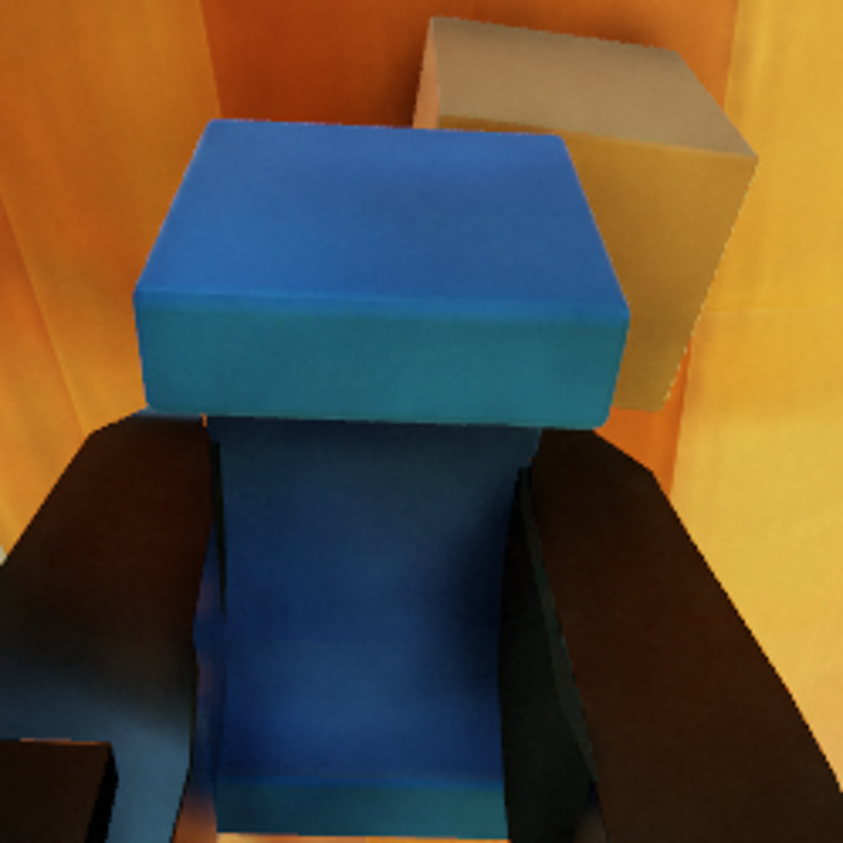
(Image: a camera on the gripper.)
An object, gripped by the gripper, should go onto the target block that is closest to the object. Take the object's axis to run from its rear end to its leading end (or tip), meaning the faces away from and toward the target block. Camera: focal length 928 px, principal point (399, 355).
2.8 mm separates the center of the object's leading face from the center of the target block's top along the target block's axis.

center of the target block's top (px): (562, 280)
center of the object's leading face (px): (373, 408)
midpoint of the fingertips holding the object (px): (369, 503)
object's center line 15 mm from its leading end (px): (371, 513)
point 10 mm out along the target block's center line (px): (578, 340)
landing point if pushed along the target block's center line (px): (374, 392)
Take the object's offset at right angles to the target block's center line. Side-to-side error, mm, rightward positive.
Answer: -19.5 mm
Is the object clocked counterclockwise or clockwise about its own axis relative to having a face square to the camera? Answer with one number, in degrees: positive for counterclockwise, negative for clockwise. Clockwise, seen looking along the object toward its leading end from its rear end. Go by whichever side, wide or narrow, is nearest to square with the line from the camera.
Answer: -1
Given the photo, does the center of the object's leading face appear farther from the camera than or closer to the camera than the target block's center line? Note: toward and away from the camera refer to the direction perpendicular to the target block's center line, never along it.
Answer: farther
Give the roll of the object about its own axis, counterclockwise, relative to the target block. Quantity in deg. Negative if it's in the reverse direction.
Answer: +5
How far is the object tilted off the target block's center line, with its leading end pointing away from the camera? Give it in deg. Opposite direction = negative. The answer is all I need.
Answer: +1
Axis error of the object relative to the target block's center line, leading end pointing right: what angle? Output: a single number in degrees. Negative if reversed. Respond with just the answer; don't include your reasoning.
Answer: -1
